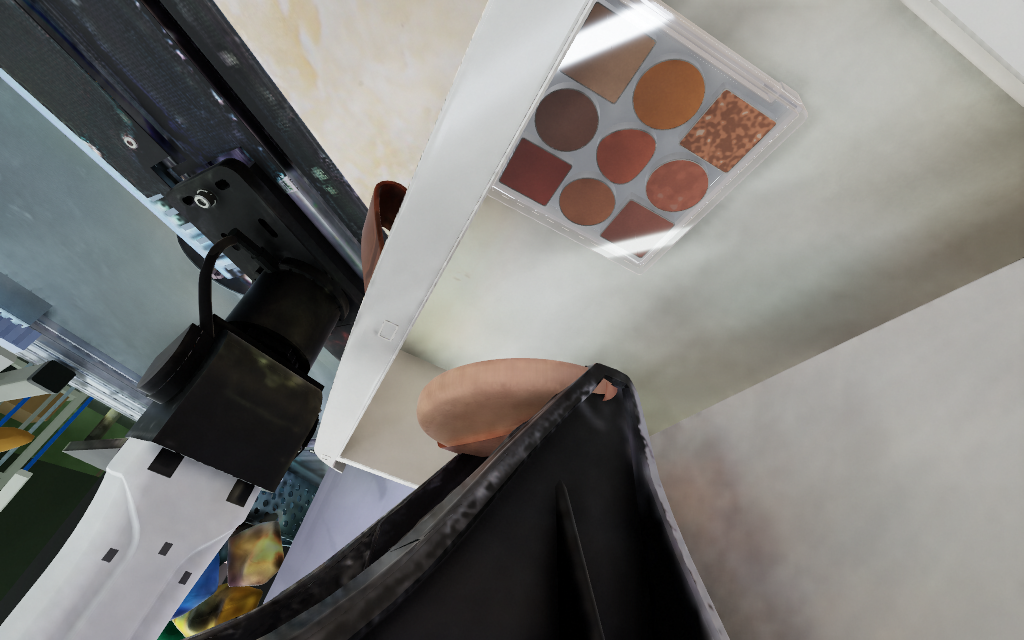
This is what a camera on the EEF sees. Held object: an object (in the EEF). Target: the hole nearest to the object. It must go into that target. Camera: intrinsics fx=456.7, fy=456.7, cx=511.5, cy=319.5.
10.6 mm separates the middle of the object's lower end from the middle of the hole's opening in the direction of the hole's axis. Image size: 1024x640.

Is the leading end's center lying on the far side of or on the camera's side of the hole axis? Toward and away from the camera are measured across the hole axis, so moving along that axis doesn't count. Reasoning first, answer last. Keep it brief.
Leading end at [525, 401], hole at [532, 392]
Gap along the axis ≈ 10.6 mm
Pushed straight in, it lands at [531, 371]
Its miss has a component of 21.3 px towards the camera
Scale that way ≈ 1.81 px/mm
Offset = 21.3 / 1.81 = 11.8 mm
=> Camera's side
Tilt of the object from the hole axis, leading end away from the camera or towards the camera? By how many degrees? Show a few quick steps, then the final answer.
If it were straight, the object would be seen about 59° from end-on
It's seen about 67° from end-on
Its back end leans 67 - 59 = 8° away from the camera, so its leading end points towards the camera
=> Towards, 8°
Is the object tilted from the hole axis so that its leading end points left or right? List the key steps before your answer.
Leading end at [525, 401]
10 mm back along its center line: [524, 436]
If it were straight, that would be at [518, 434]
The difference has a component of 6.5 px right
At about 3.77 px/mm, that's 6.5 / 3.77 = 1.7 mm
Its back end leans asin(1.7 / 10) = 10° that way, so its leading end points left
=> Left
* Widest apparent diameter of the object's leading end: 207 px
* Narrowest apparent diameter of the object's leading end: 81 px
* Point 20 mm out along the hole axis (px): [520, 452]
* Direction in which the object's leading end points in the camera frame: [0.02, -0.84, 0.54]
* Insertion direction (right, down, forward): [0.19, -0.74, 0.65]
